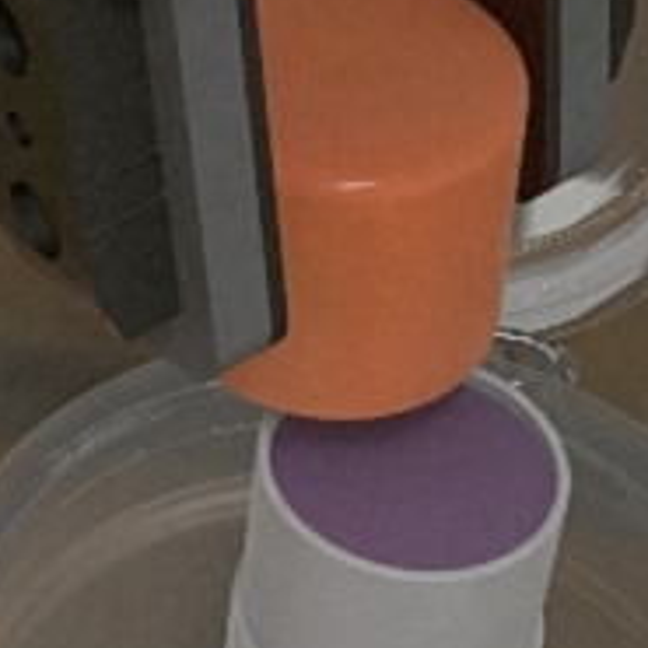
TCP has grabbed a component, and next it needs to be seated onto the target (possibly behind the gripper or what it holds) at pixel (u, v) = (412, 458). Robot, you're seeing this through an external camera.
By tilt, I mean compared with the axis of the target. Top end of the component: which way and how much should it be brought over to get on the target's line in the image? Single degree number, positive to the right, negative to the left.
2.0°
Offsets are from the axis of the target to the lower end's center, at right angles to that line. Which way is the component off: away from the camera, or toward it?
away
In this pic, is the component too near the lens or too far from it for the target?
Too far
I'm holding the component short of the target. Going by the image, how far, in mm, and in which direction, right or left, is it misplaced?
8.2 mm, left
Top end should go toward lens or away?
away
